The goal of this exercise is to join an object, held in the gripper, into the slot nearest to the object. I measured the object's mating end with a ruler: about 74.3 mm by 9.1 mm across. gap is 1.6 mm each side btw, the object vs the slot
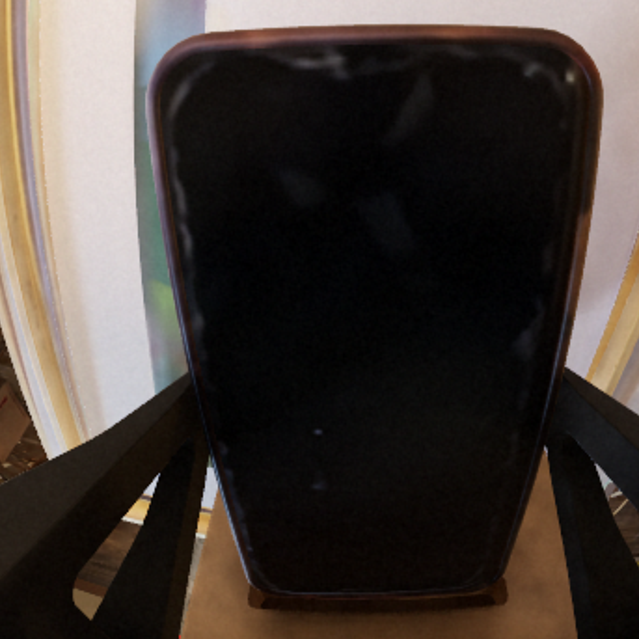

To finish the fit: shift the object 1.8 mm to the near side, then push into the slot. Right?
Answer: No. Tilt the object's back end 4° to the near side, pivoting on its leading end. Then make that move, and guide it straight in.
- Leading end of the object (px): (376, 589)
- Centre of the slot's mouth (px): (377, 595)
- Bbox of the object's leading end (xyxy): [274, 573, 480, 601]
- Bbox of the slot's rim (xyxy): [248, 572, 507, 613]
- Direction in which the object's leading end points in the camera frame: [0.03, 0.94, 0.33]
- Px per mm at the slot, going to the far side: 2.8
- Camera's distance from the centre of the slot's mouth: 17.3 cm
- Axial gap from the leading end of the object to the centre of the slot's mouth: 0.7 mm
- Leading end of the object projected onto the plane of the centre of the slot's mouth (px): (376, 590)
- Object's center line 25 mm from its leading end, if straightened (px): (375, 553)
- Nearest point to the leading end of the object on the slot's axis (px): (377, 594)
